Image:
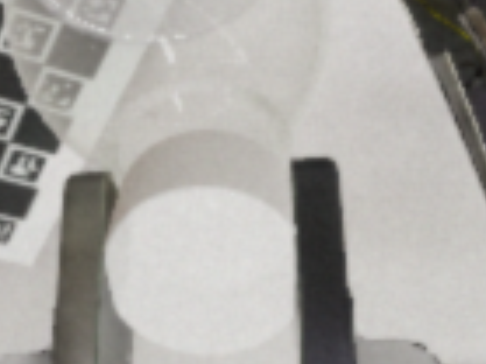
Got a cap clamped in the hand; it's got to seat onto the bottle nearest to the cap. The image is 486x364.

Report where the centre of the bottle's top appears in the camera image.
[199, 162]
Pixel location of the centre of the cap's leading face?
[209, 213]
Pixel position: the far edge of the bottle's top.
[210, 225]
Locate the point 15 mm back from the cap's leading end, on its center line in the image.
[205, 267]
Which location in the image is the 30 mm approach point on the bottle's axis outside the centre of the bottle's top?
[226, 309]
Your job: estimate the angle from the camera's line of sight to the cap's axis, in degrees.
31°
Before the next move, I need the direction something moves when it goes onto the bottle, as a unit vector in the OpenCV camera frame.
[-0.12, -0.74, 0.66]
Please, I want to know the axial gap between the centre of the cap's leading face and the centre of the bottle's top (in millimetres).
11 mm
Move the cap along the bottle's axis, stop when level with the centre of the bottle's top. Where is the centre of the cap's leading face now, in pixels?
[199, 164]
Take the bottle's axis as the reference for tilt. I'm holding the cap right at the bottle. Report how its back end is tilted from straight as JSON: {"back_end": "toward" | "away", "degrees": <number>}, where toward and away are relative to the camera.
{"back_end": "toward", "degrees": 19}
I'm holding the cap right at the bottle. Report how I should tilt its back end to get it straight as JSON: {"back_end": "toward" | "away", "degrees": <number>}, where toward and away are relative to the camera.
{"back_end": "away", "degrees": 19}
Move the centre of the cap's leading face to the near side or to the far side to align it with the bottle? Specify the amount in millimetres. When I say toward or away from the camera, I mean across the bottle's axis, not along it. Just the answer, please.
0 mm
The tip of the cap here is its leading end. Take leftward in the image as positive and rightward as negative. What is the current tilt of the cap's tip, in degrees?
-8°
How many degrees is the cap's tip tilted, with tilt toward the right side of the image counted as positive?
8°
